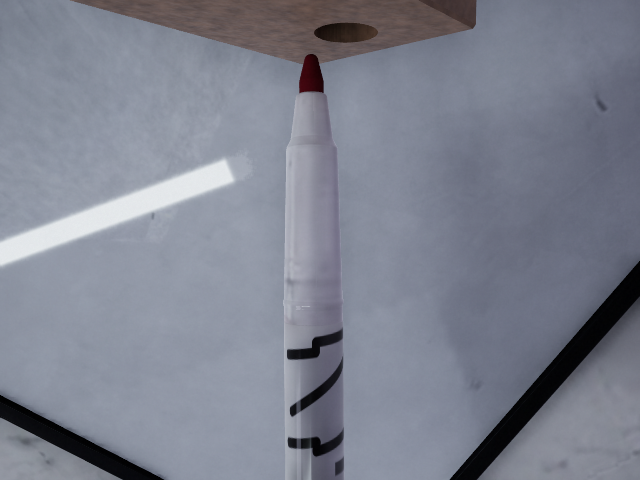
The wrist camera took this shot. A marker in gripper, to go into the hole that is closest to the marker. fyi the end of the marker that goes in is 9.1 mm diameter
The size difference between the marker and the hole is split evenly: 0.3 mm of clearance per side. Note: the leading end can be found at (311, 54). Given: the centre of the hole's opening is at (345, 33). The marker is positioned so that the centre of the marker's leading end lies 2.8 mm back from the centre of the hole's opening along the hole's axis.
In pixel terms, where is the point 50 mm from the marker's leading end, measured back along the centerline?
(314, 375)
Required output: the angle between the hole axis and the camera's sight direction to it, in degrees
73 deg
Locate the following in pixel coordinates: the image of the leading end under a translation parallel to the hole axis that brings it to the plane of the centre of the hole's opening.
(311, 36)
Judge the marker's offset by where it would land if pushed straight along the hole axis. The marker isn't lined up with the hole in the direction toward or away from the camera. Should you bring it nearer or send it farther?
Nearer
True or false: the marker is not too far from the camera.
False
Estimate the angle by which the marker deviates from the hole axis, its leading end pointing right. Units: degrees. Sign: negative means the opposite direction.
-1
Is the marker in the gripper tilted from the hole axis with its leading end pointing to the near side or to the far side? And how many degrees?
far side, 4 deg
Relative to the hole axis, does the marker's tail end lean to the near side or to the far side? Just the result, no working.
near side
